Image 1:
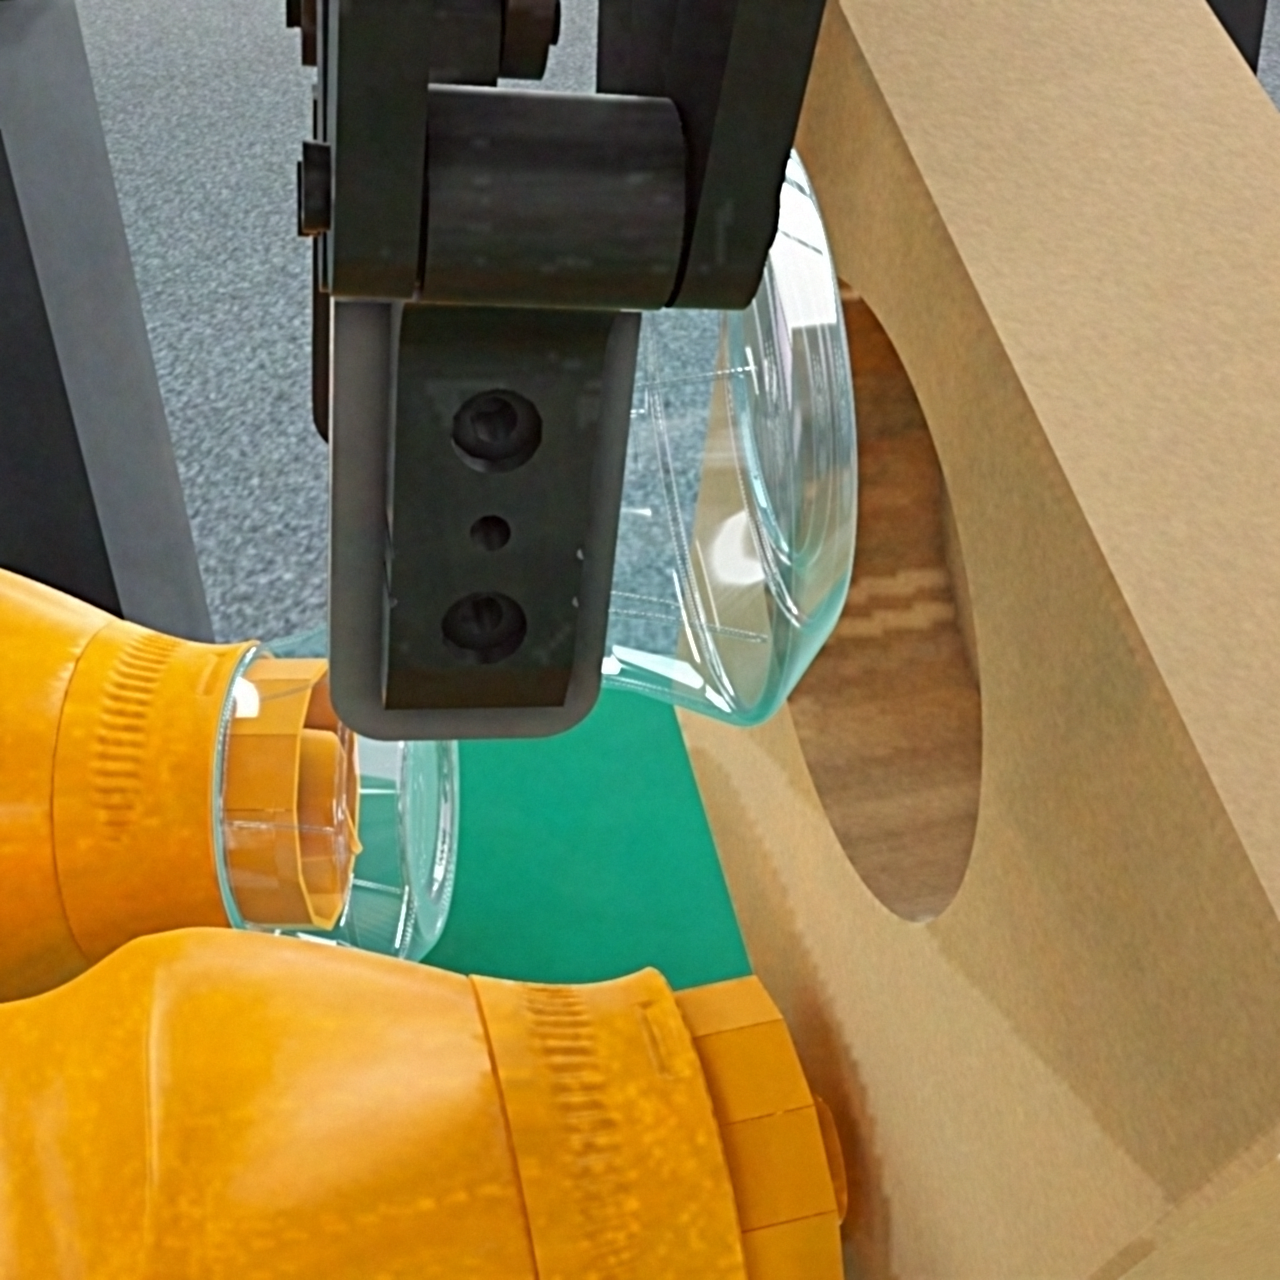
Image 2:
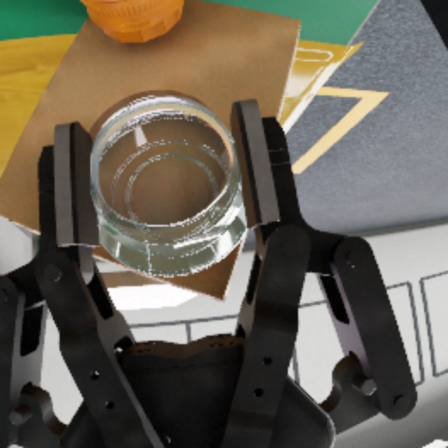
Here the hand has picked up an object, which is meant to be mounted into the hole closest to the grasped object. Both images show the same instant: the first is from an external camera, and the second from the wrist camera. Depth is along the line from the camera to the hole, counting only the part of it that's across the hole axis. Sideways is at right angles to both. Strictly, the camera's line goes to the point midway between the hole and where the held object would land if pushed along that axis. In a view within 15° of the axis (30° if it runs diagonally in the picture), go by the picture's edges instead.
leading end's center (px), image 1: (787, 383)
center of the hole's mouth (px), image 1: (848, 599)
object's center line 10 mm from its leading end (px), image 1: (684, 396)
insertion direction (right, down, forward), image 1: [0.97, -0.17, 0.18]
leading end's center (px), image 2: (171, 196)
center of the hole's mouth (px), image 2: (151, 154)
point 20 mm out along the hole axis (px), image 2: (141, 132)
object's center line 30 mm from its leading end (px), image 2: (163, 165)
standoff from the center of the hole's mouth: 4.0 mm
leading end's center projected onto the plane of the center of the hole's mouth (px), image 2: (173, 199)
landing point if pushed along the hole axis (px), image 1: (827, 377)
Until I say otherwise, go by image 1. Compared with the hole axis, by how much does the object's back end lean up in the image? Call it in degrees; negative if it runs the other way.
1
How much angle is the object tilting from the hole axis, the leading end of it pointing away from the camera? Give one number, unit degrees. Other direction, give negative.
-3
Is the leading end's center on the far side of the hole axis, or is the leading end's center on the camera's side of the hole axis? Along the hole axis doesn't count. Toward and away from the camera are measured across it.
camera's side
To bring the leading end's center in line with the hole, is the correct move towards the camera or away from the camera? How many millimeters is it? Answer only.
away, 4.0 mm
